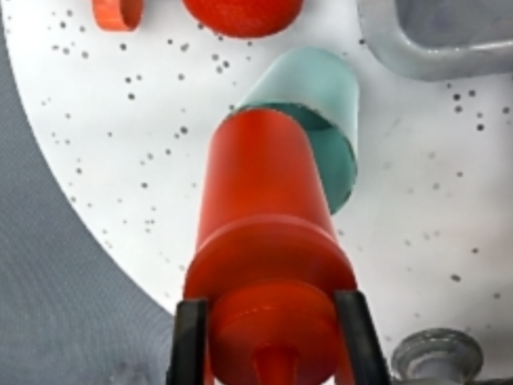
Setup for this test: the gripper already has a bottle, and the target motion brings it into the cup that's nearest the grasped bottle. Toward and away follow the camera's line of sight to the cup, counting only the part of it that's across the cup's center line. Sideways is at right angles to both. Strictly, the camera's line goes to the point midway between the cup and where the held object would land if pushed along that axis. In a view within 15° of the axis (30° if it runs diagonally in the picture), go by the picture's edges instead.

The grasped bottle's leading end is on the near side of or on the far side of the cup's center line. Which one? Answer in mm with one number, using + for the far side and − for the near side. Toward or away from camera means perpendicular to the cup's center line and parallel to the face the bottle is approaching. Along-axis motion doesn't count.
-7.2

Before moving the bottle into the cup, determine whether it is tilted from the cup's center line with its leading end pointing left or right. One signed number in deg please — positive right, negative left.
-13

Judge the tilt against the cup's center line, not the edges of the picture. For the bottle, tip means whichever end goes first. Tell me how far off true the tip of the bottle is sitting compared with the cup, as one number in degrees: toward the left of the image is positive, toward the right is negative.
13°

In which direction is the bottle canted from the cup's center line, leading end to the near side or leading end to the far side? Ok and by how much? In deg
5° to the far side

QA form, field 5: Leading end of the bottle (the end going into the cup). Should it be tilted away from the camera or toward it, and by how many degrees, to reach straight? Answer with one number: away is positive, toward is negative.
-5°
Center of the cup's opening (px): (281, 167)
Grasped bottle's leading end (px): (259, 152)
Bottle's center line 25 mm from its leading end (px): (262, 193)
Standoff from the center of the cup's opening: 8.7 mm
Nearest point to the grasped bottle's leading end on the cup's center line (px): (276, 180)
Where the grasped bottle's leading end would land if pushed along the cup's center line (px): (265, 139)
